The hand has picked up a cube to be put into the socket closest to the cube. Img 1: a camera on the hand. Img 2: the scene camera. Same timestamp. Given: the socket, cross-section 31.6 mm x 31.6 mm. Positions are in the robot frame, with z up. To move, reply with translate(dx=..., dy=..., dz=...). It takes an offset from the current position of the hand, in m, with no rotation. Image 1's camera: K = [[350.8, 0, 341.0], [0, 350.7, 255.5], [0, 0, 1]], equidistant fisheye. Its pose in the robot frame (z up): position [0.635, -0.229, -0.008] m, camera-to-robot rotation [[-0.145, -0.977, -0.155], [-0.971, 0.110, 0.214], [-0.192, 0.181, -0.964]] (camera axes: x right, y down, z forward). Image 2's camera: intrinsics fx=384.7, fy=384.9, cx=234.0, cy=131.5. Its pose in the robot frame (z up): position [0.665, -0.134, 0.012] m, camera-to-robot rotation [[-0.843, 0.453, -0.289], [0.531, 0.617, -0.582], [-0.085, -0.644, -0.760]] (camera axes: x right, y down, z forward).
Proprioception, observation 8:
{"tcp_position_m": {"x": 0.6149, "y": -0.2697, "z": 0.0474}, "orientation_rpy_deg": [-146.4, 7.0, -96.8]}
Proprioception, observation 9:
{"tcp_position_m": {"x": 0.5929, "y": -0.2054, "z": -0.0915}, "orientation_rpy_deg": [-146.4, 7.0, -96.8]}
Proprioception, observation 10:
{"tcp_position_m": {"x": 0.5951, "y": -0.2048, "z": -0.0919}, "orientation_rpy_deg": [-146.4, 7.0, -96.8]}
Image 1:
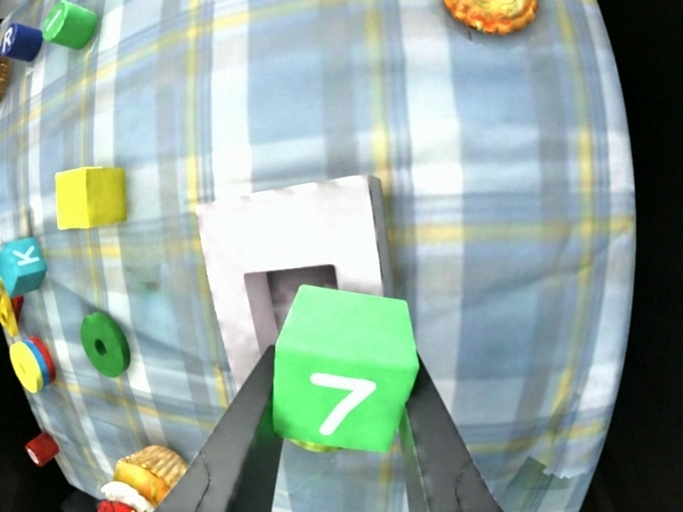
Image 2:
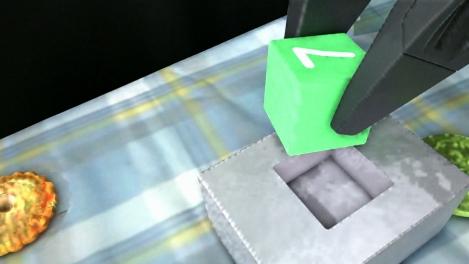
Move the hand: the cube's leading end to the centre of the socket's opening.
translate(dx=0.0049, dy=0.0180, dz=-0.0082)
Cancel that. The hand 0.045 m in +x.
translate(dx=0.0450, dy=0.0000, dz=0.0000)
